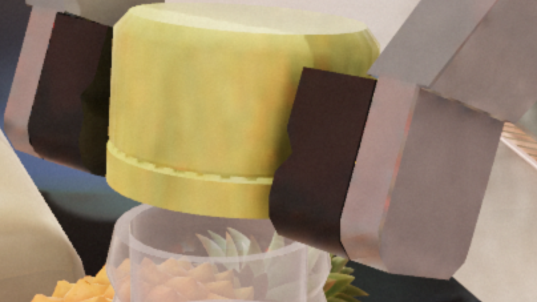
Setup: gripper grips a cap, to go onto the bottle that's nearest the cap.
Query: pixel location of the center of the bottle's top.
[219, 224]

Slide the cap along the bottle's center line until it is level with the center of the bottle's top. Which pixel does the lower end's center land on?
[240, 229]

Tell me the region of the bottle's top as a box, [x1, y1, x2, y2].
[112, 191, 324, 263]

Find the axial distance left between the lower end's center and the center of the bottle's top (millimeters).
6.2 mm

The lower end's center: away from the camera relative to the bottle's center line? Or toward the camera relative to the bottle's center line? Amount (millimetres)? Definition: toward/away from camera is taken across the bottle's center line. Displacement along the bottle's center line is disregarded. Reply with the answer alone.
Toward, 2.0 mm

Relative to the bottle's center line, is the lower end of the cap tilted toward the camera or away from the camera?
Toward

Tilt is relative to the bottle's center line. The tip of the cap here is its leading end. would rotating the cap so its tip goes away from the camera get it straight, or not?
yes

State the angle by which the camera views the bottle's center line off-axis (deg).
70 degrees

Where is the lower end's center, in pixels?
[240, 180]

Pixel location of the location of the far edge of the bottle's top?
[220, 191]
